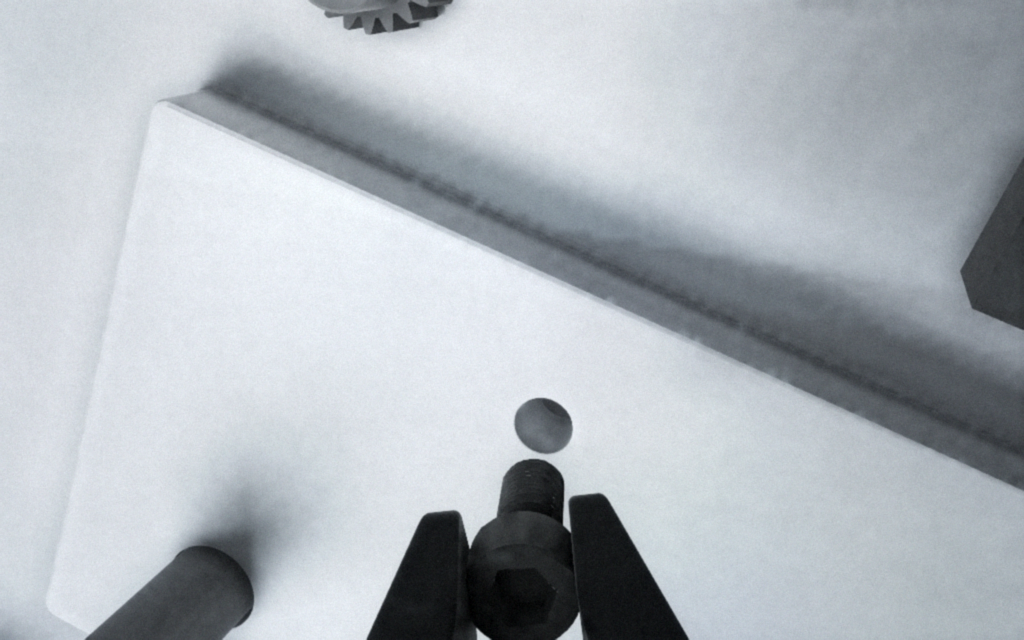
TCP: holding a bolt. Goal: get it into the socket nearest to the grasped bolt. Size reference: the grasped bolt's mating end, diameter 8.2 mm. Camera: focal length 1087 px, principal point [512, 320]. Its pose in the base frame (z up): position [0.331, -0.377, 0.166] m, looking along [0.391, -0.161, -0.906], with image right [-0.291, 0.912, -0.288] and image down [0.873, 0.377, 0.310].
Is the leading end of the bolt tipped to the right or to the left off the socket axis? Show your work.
Leading end at [533, 485]
20 mm back along its center line: [525, 559]
If it were straight, that would be at [486, 563]
The difference has a component of 38.2 px to the right
At about 8.49 px/mm, that's 38.2 / 8.49 = 4.5 mm
Its tail end leans asin(4.5 / 20) = 13° that way, so its leading end points to the left
=> left

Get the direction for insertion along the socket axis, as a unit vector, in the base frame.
[0.00, 0.00, -1.00]

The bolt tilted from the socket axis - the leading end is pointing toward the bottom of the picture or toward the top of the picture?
down

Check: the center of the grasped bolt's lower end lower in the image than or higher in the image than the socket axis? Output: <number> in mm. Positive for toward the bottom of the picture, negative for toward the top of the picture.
-1.8

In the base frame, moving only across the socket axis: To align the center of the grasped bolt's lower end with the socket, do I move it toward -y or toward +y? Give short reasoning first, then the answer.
Move to the right ≈ -4.7 mm, along [-0.30, 0.95, 0.00]
Move toward the bottom of the picture ≈ 1.8 mm, along [0.95, 0.30, 0.00]
y: -4.7 × 0.95 + 1.8 × 0.3 = -3.9 mm
=> -y

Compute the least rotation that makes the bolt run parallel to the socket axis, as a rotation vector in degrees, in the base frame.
[12, 7, 0]

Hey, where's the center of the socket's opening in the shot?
[543, 426]

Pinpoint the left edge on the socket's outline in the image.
[514, 422]

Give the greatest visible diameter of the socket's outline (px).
60

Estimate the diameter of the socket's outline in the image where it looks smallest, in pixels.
52

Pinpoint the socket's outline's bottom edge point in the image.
[543, 453]

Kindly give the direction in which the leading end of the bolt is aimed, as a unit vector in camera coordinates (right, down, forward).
[0.06, -0.27, 0.96]

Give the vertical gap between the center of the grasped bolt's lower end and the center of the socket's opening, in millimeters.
22.4

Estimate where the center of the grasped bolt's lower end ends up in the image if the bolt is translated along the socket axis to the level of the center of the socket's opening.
[573, 418]
